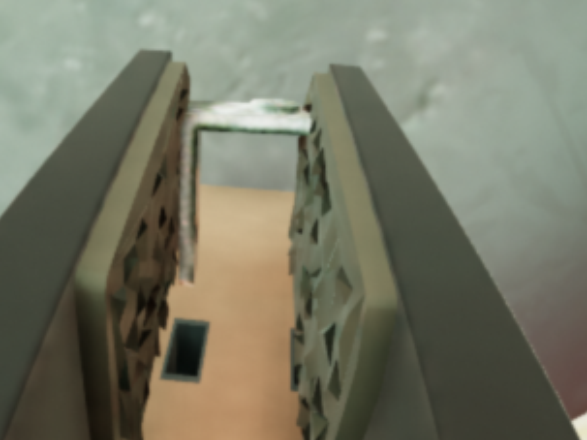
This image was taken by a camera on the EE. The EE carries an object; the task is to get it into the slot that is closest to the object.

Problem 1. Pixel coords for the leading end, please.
(188, 275)
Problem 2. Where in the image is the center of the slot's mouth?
(186, 348)
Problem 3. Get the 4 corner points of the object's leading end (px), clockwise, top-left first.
(184, 260), (198, 261), (193, 291), (178, 290)
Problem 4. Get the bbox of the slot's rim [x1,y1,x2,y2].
[165, 323, 206, 376]
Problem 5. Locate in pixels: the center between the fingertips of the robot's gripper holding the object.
(242, 155)
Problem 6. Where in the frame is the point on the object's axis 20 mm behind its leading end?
(192, 124)
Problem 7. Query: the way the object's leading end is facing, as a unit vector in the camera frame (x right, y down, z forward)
[-0.05, 0.96, 0.28]
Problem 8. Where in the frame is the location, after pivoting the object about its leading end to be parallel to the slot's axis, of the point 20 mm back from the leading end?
(193, 130)
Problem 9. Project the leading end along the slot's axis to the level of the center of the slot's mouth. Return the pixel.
(186, 362)
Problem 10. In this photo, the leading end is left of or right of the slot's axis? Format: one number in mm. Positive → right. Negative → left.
0.1
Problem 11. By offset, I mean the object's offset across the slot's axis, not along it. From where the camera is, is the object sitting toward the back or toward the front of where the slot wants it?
front
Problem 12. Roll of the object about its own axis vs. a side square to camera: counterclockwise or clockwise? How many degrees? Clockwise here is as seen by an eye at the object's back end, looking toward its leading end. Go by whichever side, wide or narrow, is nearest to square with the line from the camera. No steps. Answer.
clockwise, 4°
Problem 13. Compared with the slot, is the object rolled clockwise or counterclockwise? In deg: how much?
counterclockwise, 3°
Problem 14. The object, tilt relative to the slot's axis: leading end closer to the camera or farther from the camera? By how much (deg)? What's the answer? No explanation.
closer, 8°
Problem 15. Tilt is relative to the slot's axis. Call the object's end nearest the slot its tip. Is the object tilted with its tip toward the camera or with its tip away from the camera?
It's tilted 8° with its tip toward the camera.
